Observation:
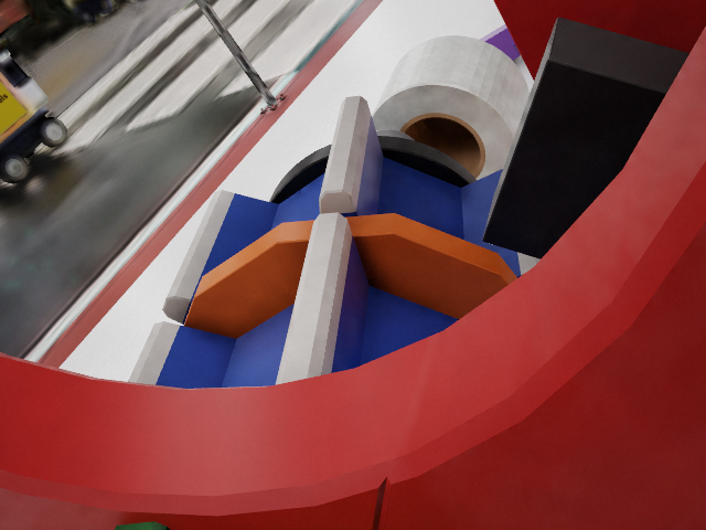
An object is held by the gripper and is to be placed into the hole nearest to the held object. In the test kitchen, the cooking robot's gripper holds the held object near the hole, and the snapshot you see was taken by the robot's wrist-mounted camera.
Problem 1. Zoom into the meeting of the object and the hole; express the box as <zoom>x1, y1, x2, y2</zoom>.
<zoom>220, 80, 530, 390</zoom>
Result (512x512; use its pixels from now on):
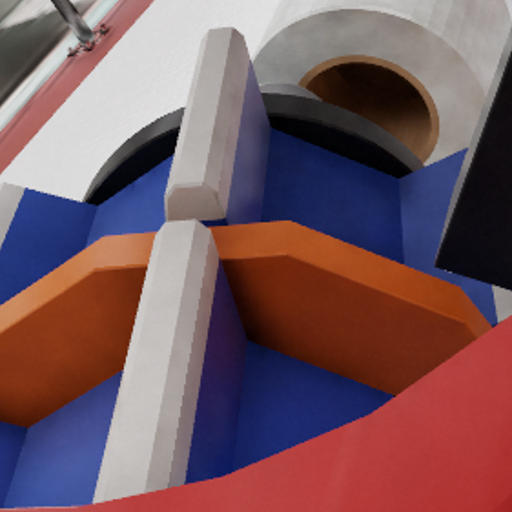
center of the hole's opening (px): (363, 121)
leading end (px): (278, 133)
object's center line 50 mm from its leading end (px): (260, 314)
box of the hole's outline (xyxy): [297, 62, 430, 176]
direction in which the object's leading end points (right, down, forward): [0.08, -0.55, 0.83]
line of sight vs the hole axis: 36 degrees
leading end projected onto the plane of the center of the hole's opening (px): (284, 119)
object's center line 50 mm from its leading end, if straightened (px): (182, 355)

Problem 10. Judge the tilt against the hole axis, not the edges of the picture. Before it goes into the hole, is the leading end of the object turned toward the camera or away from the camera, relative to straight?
away

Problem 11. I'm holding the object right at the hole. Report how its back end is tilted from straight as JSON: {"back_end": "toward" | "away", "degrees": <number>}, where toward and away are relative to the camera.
{"back_end": "toward", "degrees": 12}

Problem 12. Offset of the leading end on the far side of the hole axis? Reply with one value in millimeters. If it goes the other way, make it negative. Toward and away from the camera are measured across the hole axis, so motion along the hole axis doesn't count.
+5.0

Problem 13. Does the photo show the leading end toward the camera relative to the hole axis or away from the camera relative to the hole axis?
away
